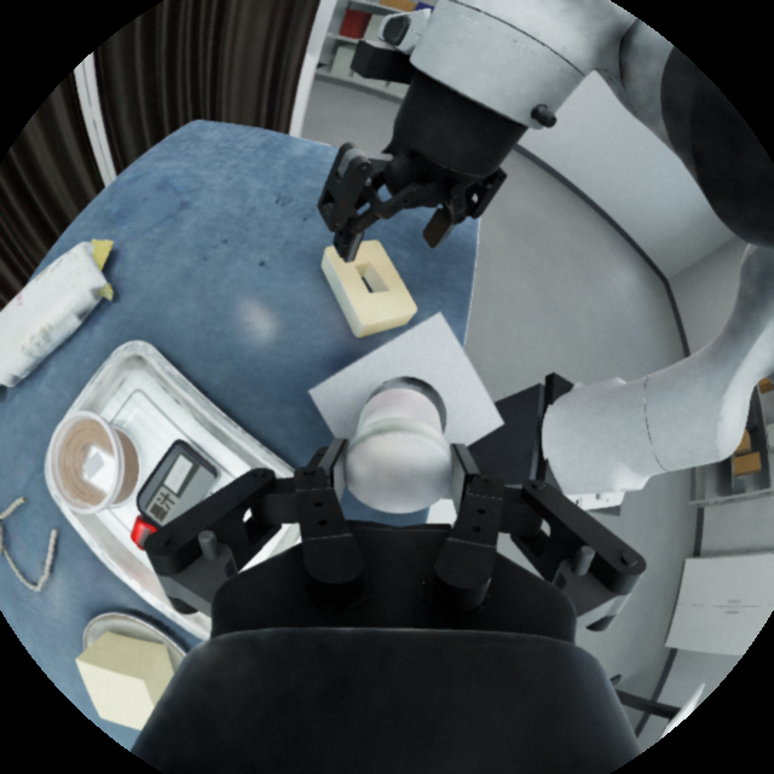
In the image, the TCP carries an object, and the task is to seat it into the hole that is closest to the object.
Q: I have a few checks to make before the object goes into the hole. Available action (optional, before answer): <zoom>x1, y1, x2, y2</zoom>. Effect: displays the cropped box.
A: <zoom>320, 360, 470, 510</zoom>
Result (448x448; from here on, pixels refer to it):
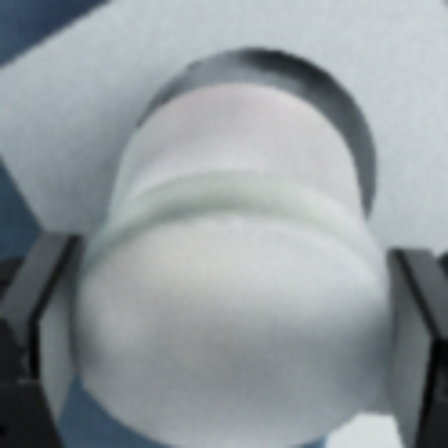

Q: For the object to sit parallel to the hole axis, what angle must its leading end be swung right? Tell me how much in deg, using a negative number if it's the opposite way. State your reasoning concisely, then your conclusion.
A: Leading end at [237, 184]
30 mm back along its center line: [234, 277]
If it were straight, that would be at [231, 211]
The difference has a component of 2.8 px right
At about 5.87 px/mm, that's 2.8 / 5.87 = 0.5 mm
Its tail end leans asin(0.5 / 30) = 1° that way, so its leading end points left
So: 1

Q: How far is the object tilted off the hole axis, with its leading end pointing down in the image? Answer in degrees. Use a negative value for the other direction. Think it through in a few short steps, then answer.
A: Leading end at [237, 184]
30 mm back along its center line: [234, 277]
If it were straight, that would be at [231, 211]
The difference has a component of 69.3 px down in the image
At about 5.71 px/mm, that's 69.3 / 5.71 = 12.1 mm
Its tail end leans asin(12.1 / 30) = 24° that way, so its leading end points up in the image
So: -24

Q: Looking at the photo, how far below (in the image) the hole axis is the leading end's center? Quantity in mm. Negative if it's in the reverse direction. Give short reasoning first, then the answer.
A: Leading end at [237, 184], hole at [252, 173]
Gap along the axis ≈ 10.2 mm
Pushed straight in, it lands at [238, 177]
Its miss has a component of 3.7 px down in the image
Scale that way ≈ 4.68 px/mm
Offset = 3.7 / 4.68 = 0.8 mm
So: 0.8

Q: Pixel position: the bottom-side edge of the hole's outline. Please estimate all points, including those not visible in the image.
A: [251, 294]

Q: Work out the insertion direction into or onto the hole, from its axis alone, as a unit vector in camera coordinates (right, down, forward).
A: [0.07, -0.04, 1.00]
